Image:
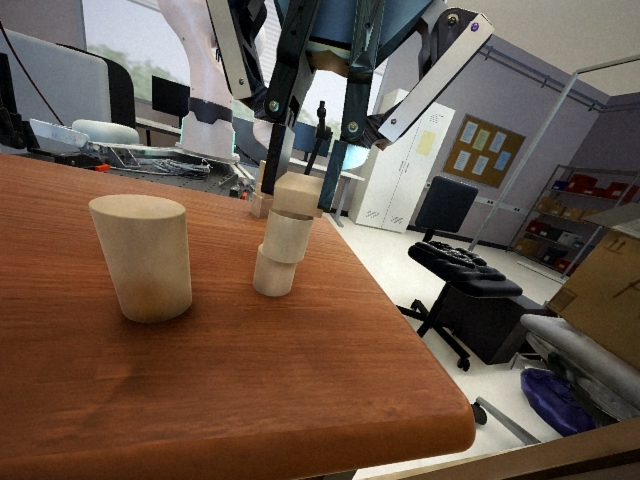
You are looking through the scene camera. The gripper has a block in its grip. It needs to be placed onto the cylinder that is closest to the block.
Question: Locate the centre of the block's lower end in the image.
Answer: [298, 203]
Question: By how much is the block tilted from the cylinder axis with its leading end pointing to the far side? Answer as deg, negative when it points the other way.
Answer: 14
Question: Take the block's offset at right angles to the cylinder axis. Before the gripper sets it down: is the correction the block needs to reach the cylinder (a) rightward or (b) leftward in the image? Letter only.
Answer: b
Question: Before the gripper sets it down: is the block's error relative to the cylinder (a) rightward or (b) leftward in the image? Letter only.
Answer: a
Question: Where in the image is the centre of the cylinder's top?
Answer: [292, 212]
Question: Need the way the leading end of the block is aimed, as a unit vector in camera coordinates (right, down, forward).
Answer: [-0.21, 0.80, 0.56]
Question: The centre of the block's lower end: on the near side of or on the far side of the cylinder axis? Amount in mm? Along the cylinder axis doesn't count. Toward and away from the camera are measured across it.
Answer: Unclear from this view: somewhere between 5 mm to the near side and 6 mm to the far side. I'd look again from closer, or from another side.
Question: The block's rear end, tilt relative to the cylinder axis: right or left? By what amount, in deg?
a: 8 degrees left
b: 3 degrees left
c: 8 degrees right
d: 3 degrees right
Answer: b
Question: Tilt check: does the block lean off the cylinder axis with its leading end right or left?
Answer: Right
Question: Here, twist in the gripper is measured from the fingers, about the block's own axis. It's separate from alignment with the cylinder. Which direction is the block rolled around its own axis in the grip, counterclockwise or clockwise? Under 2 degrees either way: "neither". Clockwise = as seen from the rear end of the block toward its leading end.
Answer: Counterclockwise
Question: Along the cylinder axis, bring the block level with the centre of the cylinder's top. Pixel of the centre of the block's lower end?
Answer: [296, 212]
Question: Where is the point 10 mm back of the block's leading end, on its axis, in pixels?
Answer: [301, 188]
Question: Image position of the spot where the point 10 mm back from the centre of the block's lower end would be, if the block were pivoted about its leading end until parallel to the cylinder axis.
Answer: [302, 188]
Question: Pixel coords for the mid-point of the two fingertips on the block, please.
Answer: [297, 201]
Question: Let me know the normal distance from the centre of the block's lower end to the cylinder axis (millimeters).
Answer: 3 mm
